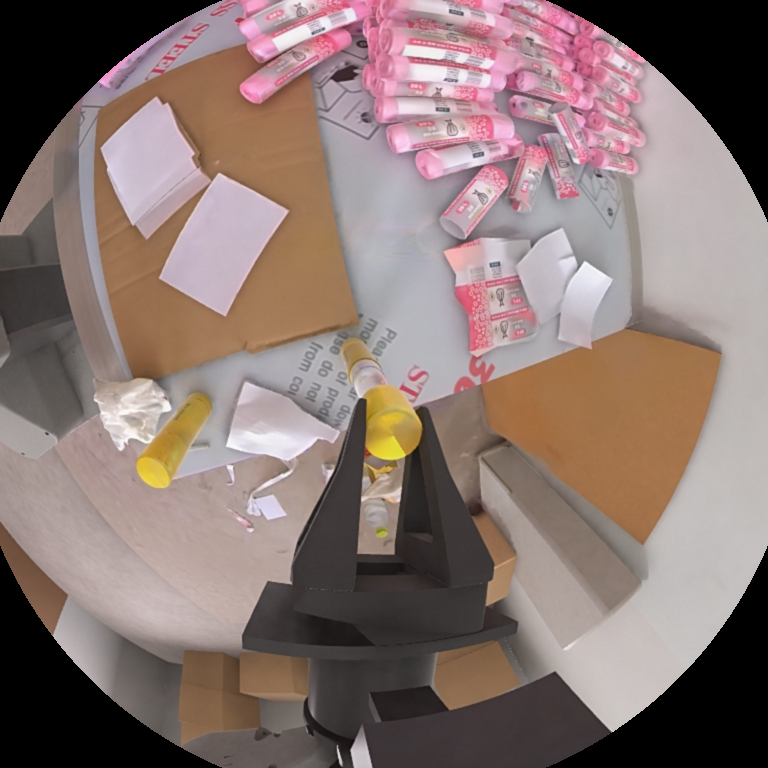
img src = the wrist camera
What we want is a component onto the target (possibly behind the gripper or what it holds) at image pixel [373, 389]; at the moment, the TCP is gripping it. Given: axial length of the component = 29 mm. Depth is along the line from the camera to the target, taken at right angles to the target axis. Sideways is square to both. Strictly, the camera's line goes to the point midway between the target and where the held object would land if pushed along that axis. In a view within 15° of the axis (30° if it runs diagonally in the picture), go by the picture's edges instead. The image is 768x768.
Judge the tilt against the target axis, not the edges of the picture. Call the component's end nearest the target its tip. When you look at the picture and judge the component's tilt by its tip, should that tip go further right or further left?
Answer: The tip should go further left.
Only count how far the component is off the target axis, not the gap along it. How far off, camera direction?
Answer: 4 mm too close to the camera.
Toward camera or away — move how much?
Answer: 4 mm away from the camera.
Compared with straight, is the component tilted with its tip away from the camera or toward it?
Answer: It's tilted with its tip away from the camera.
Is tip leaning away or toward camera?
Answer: away
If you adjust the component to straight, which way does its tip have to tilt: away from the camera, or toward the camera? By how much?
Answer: Toward the camera, 4 degrees
